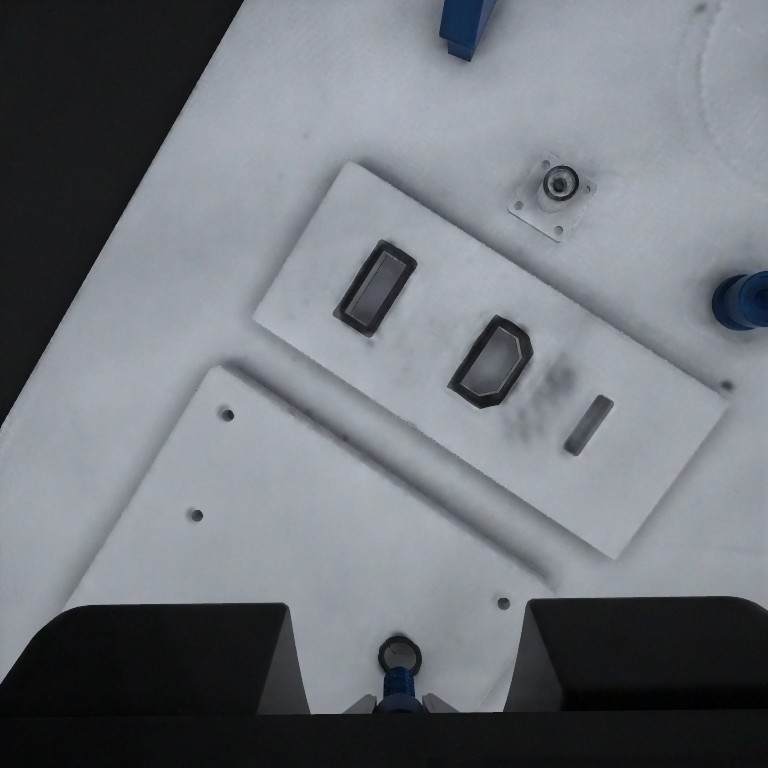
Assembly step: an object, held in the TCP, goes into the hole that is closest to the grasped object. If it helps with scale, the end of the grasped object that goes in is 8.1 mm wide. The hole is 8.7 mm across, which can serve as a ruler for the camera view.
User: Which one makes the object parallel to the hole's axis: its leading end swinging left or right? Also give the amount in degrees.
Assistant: Right, 5.4°
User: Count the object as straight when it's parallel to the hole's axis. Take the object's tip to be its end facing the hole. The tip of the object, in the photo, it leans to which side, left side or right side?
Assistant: left
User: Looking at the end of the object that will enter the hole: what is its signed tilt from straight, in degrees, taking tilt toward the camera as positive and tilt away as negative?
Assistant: -6.2°
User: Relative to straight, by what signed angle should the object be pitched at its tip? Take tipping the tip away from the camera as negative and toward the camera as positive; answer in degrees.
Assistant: +6.2°
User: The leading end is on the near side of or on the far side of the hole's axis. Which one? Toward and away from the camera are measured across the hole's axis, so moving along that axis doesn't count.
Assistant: Far side
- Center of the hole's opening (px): (400, 658)
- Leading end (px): (398, 680)
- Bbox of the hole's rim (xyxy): [384, 642, 416, 673]
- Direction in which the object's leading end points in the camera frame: [0.01, 0.03, 1.00]
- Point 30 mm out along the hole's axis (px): (387, 724)
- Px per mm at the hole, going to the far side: 3.5
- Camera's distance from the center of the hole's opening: 18.5 cm
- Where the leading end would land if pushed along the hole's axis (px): (399, 676)
